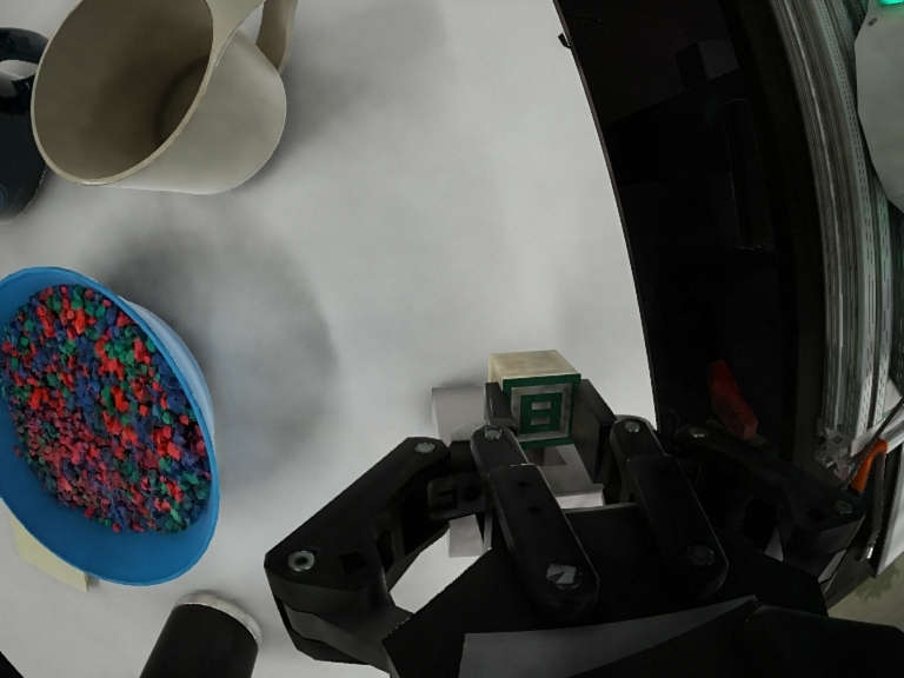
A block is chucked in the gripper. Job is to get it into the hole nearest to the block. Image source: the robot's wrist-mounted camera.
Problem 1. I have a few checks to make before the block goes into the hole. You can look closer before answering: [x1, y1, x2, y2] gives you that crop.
[410, 320, 620, 530]
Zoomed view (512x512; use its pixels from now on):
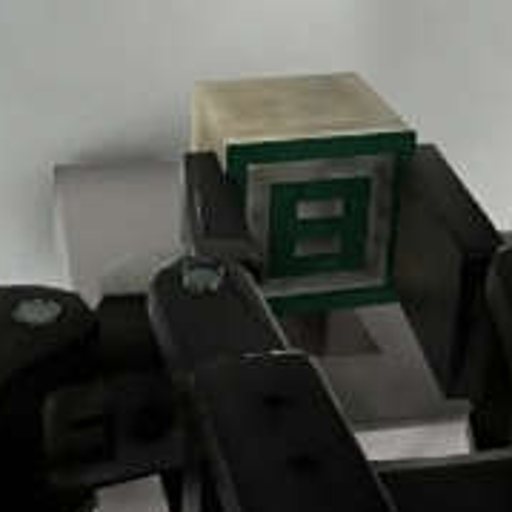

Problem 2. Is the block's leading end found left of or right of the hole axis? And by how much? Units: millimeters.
right, 2.9 mm

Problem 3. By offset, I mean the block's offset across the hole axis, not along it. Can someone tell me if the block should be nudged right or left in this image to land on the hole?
It should be nudged left.

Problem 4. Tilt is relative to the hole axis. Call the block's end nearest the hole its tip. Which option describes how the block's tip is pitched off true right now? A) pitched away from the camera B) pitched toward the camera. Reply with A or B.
A

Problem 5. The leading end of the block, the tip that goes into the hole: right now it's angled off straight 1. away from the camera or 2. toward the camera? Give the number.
1

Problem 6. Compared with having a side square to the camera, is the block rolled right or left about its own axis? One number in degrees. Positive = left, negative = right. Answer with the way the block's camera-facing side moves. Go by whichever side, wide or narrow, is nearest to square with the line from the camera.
-16

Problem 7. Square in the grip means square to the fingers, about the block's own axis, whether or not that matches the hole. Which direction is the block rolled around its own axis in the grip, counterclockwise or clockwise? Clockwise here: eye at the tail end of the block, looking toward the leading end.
counterclockwise

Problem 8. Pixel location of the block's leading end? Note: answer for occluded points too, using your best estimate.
(291, 269)

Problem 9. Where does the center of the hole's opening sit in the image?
(269, 316)

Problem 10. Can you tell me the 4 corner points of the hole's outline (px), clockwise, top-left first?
(167, 281), (331, 273), (382, 353), (195, 366)

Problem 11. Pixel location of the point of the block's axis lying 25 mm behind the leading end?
(297, 123)

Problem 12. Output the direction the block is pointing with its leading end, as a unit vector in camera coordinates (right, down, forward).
[0.02, 0.95, 0.30]

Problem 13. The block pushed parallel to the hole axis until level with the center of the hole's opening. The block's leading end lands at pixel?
(287, 316)
